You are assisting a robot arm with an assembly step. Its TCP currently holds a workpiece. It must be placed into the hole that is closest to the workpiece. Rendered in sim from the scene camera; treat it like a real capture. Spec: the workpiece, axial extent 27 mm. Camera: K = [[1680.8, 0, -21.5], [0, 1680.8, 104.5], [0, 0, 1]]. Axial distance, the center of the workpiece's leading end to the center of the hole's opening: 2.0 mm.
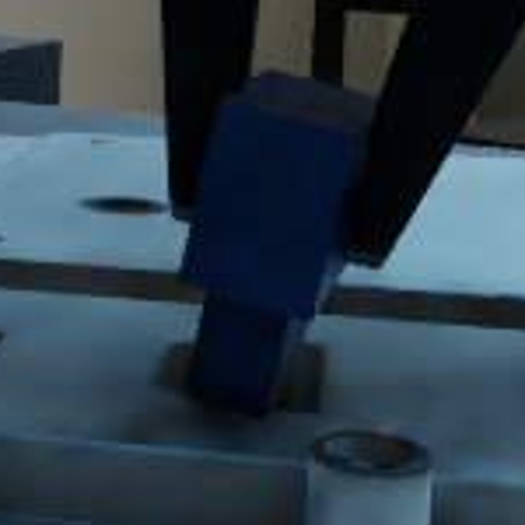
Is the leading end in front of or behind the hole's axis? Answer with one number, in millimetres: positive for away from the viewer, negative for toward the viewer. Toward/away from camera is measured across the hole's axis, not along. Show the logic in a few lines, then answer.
Leading end at [240, 379], hole at [242, 370]
Gap along the axis ≈ 2.0 mm
Pushed straight in, it lands at [239, 401]
Its miss has a component of 31.0 px toward the viewer
Scale that way ≈ 3.05 px/mm
Offset = 31.0 / 3.05 = 10.2 mm
So: -10.2
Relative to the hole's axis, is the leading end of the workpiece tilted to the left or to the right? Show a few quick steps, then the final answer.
Leading end at [240, 379]
20 mm back along its center line: [291, 171]
If it were straight, that would be at [251, 163]
The difference has a component of 40.6 px to the right
At about 11.38 px/mm, that's 40.6 / 11.38 = 3.6 mm
Its top leans asin(3.6 / 20) = 10° that way, so its leading end points to the left
So: left
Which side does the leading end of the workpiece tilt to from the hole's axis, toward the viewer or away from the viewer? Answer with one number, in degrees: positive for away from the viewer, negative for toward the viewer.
4
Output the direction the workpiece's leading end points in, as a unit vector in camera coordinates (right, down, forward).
[-0.19, 0.96, 0.22]
